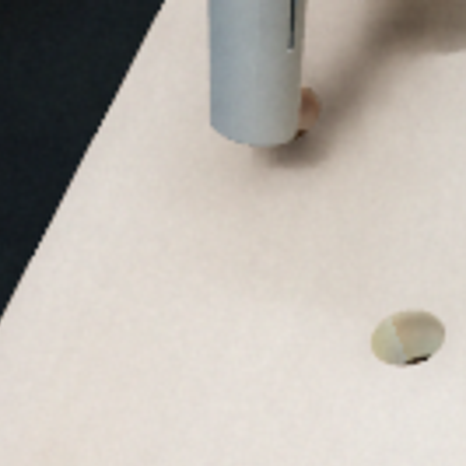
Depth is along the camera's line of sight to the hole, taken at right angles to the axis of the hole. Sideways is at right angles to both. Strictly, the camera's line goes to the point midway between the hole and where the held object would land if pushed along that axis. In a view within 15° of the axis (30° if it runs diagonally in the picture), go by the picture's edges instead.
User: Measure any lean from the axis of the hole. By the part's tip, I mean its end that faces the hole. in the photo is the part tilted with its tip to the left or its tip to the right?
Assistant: left

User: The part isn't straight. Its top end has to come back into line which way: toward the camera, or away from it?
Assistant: toward

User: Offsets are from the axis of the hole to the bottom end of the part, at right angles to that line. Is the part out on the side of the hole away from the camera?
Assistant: No

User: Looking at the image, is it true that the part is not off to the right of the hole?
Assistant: Yes

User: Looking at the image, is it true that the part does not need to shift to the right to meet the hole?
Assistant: No

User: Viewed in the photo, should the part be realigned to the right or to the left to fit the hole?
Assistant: Right
